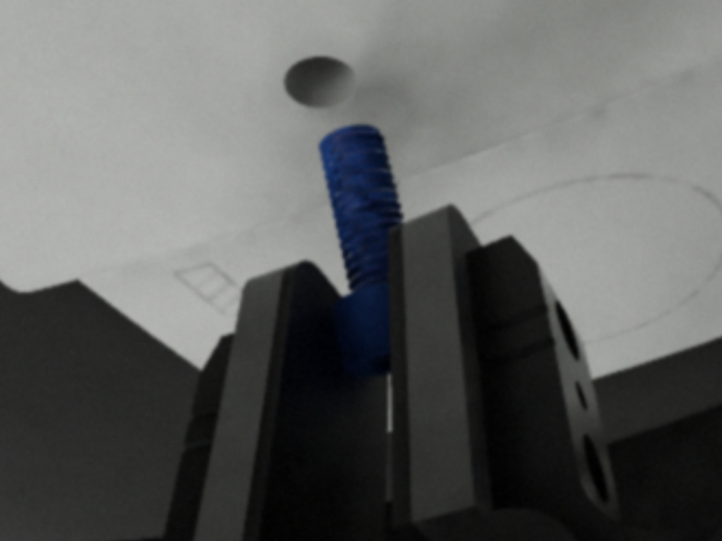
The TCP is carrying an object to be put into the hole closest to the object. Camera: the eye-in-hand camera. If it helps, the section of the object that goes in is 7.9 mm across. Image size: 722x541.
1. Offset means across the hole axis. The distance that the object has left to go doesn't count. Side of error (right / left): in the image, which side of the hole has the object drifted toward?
Right
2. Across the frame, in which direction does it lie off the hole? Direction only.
right
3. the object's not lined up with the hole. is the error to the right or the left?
to the right
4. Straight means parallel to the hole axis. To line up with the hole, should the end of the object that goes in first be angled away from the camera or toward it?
away
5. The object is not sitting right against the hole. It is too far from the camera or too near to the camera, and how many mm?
Too far from the camera, by 1.9 mm.
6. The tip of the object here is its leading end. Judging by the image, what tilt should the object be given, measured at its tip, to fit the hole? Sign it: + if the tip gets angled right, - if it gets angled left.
11°
